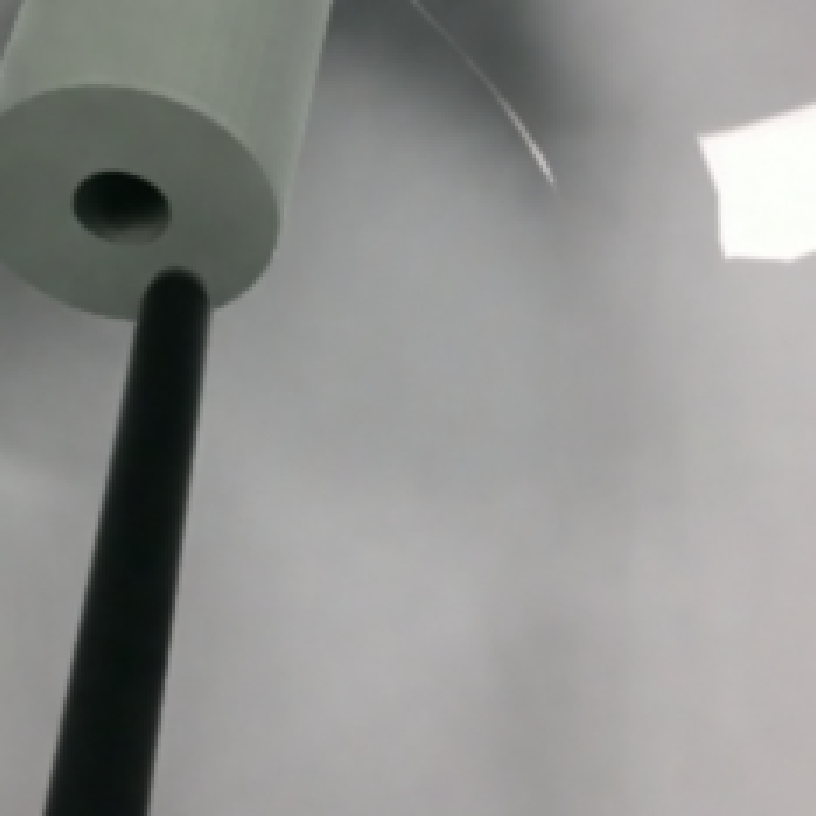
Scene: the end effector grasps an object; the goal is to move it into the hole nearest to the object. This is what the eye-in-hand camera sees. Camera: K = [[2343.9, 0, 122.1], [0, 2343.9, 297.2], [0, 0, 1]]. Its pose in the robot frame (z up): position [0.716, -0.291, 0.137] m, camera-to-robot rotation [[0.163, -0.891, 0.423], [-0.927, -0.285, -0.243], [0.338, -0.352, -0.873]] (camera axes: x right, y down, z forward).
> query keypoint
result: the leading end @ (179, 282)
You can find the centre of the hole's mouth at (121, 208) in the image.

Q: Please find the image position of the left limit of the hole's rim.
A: (72, 195)
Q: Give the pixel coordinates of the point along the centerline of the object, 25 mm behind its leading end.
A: (117, 677)
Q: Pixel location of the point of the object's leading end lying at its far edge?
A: (173, 306)
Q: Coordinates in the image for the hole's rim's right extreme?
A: (170, 222)
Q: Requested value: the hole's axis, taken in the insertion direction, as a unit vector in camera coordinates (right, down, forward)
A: [0.19, -0.70, 0.69]
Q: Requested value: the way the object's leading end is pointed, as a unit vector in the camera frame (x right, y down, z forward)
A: [0.13, -0.69, 0.71]
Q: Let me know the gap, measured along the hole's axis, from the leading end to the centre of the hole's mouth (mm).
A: 2.8 mm
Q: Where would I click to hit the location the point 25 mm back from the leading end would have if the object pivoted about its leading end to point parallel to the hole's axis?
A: (79, 679)
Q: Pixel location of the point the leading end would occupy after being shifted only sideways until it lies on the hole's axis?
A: (110, 245)
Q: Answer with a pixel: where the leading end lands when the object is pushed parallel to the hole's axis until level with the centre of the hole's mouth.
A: (189, 245)
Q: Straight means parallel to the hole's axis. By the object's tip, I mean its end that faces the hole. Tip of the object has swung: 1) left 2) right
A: 1
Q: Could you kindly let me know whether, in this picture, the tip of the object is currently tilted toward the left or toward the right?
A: The tip is tilted toward the left.
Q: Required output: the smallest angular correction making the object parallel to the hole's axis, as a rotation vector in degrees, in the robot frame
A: [-1, -3, -3]
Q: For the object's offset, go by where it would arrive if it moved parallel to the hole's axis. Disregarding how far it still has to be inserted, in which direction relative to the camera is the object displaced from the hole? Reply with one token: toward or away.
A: away
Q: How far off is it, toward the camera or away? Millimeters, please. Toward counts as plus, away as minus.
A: -1.3 mm
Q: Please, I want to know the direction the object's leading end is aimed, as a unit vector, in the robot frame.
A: [0.94, -0.09, -0.34]
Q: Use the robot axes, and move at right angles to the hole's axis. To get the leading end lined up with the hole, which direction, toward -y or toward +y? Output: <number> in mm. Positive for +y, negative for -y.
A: 4.0
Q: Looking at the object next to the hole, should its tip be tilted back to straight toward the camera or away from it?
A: Its tip should be tilted back toward the camera.
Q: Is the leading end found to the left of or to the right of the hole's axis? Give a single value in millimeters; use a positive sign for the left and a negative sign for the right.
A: -3.9
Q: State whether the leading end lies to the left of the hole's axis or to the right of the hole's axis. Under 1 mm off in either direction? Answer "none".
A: right
